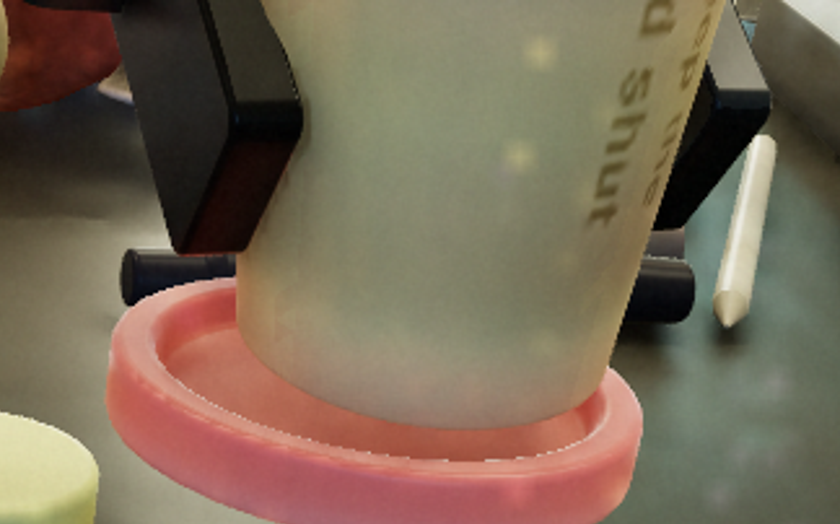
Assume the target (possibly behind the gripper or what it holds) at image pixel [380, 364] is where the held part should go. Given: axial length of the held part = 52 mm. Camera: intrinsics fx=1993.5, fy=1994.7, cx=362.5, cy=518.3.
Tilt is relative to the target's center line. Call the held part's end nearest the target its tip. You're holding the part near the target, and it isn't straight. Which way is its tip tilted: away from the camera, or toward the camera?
away

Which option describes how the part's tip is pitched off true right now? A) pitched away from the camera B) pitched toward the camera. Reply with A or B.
A

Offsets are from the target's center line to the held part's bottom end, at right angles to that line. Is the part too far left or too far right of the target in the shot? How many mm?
Right, 3.6 mm

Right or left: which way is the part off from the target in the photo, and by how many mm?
Right, 3.6 mm
